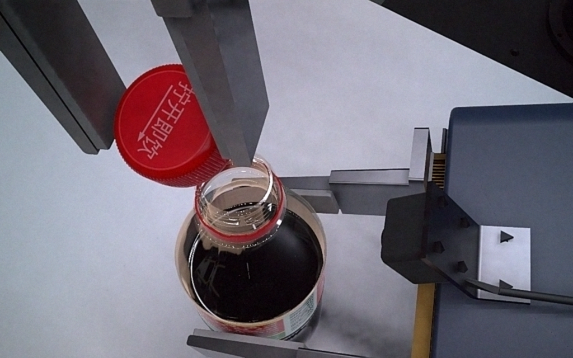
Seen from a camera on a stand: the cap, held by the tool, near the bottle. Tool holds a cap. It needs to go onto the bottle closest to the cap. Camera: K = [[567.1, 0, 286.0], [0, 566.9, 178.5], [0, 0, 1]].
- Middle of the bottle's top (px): (235, 180)
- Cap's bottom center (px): (186, 132)
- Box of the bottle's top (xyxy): [196, 147, 274, 215]
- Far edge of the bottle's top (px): (225, 148)
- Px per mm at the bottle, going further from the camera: 2.7
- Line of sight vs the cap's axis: 28 degrees
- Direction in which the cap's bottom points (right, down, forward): [0.25, 0.16, 0.96]
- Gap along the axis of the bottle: 36 mm
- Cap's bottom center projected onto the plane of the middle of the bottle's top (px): (207, 193)
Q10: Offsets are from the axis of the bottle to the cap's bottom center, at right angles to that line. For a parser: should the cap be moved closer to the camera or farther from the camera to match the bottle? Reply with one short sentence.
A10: It should be moved farther from the camera.
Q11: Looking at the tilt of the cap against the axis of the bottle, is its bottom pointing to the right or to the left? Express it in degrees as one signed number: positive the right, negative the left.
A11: 17
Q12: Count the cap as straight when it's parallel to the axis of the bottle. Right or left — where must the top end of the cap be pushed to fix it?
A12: It must be pushed to the right.
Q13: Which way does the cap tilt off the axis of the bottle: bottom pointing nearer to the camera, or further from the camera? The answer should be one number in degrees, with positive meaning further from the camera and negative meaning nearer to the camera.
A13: 15
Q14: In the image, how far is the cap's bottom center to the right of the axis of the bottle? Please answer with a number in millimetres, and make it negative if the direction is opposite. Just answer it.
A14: -10
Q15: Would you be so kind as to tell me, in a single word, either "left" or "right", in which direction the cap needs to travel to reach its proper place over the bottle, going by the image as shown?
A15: right
